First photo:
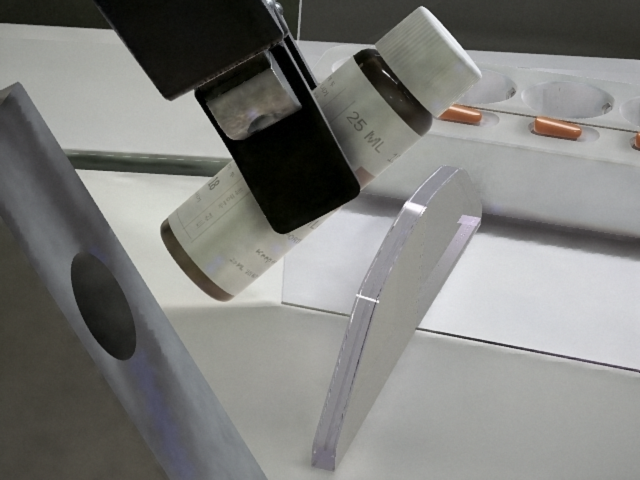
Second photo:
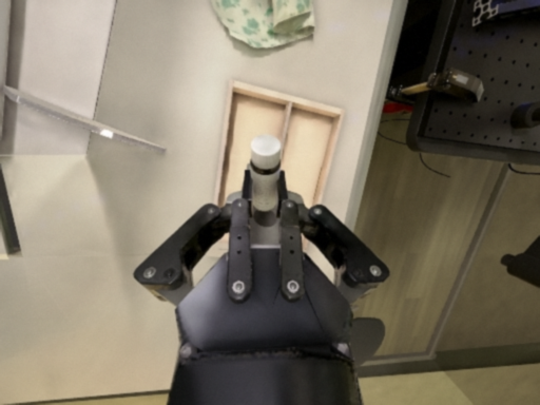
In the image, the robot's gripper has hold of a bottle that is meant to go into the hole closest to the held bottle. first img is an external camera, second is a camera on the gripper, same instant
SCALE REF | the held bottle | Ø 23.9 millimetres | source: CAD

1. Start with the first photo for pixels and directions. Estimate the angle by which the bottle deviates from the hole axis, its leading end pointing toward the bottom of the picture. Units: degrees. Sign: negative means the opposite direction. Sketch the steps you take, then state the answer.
Leading end at (191, 265)
50 mm back along its center line: (357, 122)
If it were straight, that would be at (385, 176)
The difference has a component of 61.6 px toward the top of the picture
At about 4.53 px/mm, that's 61.6 / 4.53 = 13.6 mm
Its rear end leans asin(13.6 / 50) = 16° that way, so its leading end points toward the bottom of the picture
Answer: 16

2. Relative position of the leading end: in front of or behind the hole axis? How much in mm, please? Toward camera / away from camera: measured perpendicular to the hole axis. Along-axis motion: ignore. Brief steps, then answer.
The first photo: leading end at (191, 265), hole at (104, 305)
The second photo: leading end at (264, 202), hole at (265, 217)
Let g be the gap along the axis, d the offset away from the first photo's camera, and s the offset downward in the first photo
s ≈ 0.0 mm
In the first photo it looks 21.7 mm out along the axis: 0.92 g + 0.4 d = 21.7
In the second photo it looks -6.2 mm across the axis (right is positive): -1.0 d + 0.07 s = -6.2
Solving: g = 20.9 mm, d = 6.2 mm
Answer: 6.2 mm behind

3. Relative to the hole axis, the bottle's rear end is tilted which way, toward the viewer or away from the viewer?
away
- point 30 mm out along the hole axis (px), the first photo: (217, 254)
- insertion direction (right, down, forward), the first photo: [-0.87, 0.39, 0.30]
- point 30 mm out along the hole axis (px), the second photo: (272, 198)
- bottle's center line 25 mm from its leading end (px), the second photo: (264, 188)
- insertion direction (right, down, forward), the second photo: [-0.24, 0.67, 0.70]
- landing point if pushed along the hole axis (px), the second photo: (260, 215)
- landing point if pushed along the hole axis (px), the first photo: (113, 301)

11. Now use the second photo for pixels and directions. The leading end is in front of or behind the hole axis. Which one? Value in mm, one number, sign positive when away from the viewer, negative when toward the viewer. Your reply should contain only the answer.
0.5
